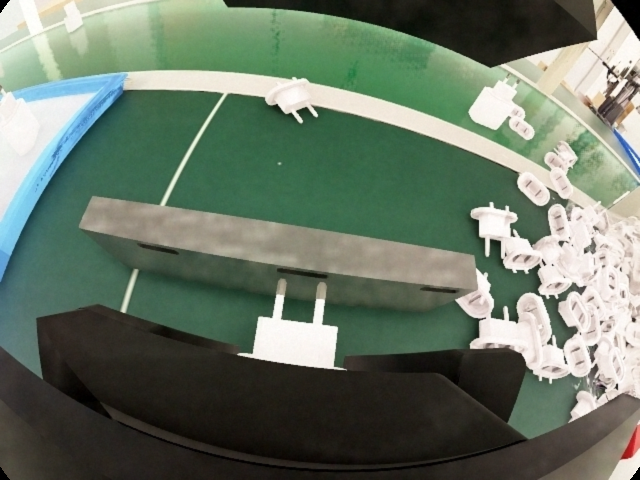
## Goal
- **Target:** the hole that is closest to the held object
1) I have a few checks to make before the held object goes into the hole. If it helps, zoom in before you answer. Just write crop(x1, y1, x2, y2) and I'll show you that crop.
crop(200, 240, 350, 390)
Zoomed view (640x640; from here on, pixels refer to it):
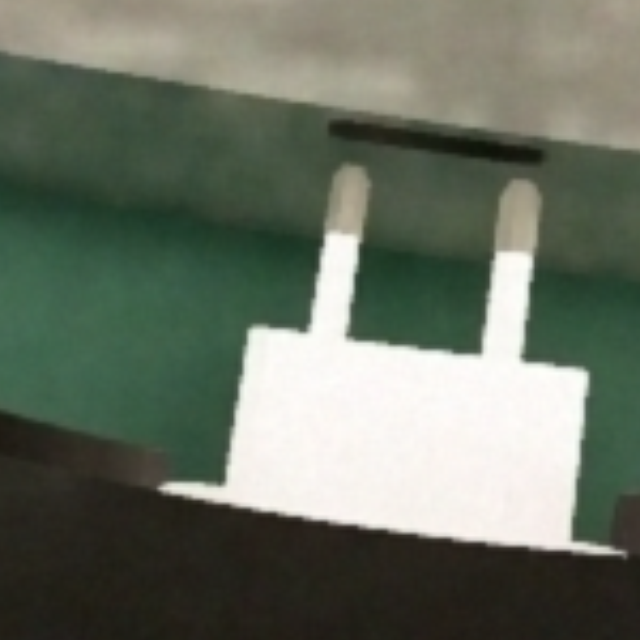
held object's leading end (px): (436, 174)
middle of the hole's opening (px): (436, 143)
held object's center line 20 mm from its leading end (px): (408, 373)
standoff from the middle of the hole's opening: 3.3 mm
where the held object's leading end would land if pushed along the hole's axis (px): (440, 143)
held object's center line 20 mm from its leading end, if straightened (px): (412, 372)
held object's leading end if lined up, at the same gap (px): (432, 174)

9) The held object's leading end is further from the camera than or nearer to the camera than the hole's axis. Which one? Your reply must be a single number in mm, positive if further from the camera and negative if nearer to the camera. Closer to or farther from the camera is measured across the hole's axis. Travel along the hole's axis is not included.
-0.1

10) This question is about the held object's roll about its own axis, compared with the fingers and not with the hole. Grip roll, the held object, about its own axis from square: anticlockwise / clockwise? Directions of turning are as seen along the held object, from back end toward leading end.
anticlockwise

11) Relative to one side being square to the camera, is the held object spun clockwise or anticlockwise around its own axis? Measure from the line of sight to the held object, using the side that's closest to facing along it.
anticlockwise

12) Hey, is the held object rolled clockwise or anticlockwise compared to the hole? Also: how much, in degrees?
19° anticlockwise

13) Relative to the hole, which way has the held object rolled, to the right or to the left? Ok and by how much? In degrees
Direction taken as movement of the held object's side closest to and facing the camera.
19° left
